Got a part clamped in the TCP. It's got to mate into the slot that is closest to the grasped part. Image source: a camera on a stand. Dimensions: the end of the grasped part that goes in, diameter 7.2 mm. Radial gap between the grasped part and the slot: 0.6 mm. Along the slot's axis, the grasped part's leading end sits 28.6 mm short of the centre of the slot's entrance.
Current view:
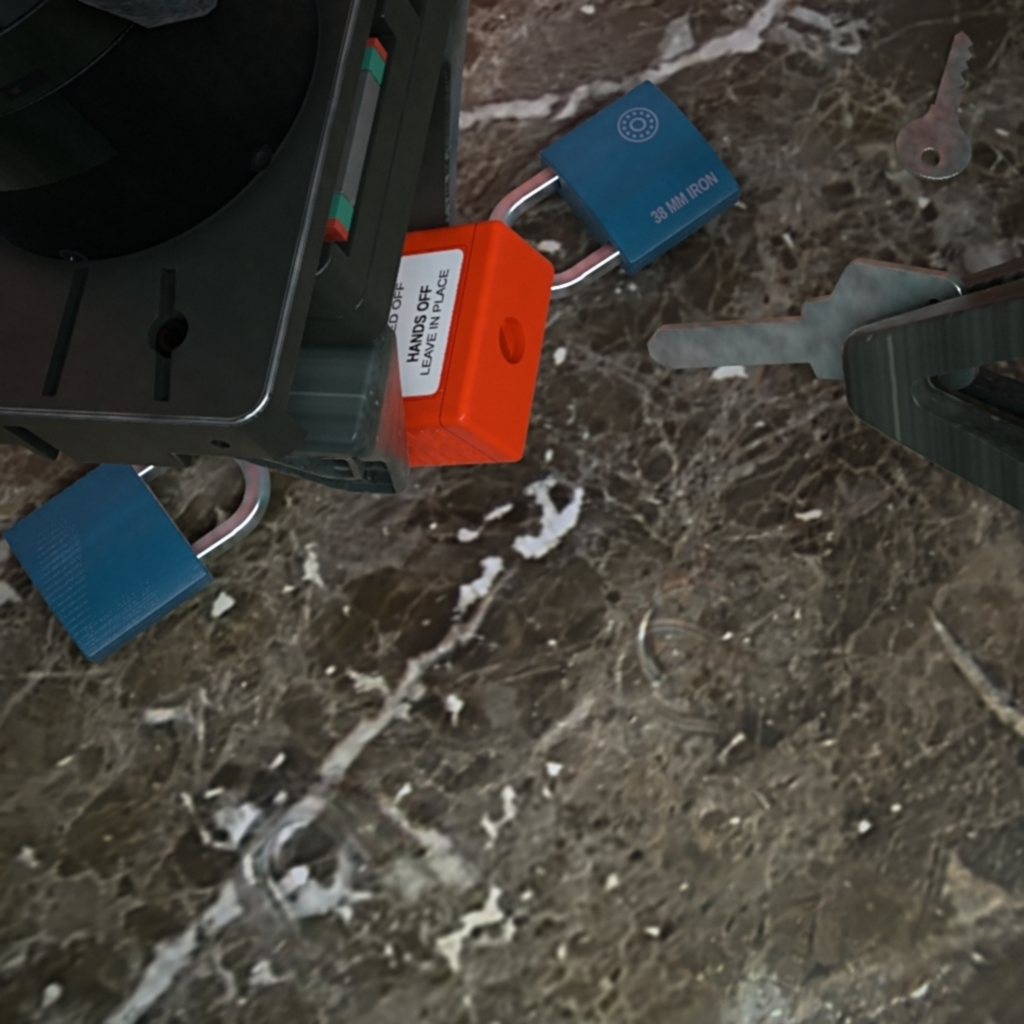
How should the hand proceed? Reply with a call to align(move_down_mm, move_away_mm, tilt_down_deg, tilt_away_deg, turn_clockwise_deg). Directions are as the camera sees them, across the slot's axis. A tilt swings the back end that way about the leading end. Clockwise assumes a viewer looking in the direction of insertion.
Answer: align(-3.4, 1.7, -1, 3, 0)
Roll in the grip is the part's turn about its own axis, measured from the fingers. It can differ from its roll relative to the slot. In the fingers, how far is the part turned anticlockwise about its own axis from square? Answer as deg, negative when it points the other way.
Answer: -3
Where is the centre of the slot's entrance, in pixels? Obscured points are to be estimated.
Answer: (512, 340)
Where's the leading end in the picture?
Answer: (651, 347)
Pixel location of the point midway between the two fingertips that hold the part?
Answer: (859, 361)
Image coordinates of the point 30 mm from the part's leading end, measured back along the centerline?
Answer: (814, 338)
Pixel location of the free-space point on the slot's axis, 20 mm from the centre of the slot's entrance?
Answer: (609, 331)
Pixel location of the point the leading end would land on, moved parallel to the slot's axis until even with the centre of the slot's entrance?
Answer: (508, 360)
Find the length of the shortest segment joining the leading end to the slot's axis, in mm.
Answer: 4 mm
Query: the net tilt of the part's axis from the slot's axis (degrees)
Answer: 3°
